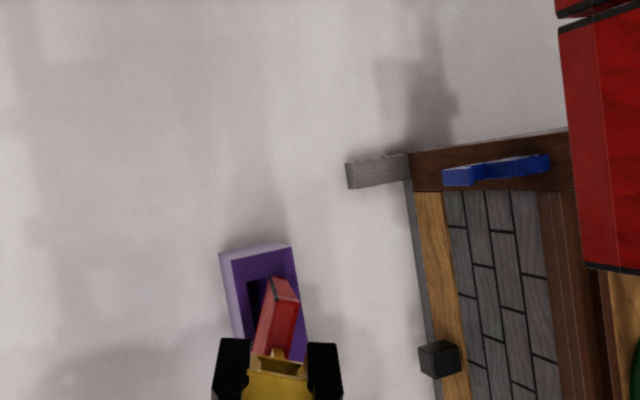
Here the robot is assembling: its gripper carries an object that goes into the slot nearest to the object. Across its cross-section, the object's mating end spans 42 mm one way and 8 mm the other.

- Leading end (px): (267, 323)
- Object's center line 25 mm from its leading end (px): (268, 336)
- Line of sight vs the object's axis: 11°
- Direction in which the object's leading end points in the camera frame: [-0.13, 0.03, 0.99]
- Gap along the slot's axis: 3.4 mm
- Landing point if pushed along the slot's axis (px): (265, 322)

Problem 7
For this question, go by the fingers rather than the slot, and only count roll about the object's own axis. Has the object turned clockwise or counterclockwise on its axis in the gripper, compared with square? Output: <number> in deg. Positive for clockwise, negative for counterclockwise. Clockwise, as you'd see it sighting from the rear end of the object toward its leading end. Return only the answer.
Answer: 8

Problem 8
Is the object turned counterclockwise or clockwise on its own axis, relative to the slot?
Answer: Clockwise

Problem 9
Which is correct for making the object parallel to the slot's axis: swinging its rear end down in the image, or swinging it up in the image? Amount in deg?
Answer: 2° down

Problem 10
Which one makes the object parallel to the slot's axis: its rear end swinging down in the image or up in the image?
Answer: Down

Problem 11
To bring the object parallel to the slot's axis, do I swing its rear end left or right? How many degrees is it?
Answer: 13° right

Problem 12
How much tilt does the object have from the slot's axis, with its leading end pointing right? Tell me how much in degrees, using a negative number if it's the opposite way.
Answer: 13

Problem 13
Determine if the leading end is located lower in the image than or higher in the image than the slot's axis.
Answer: Higher
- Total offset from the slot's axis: 2.3 mm
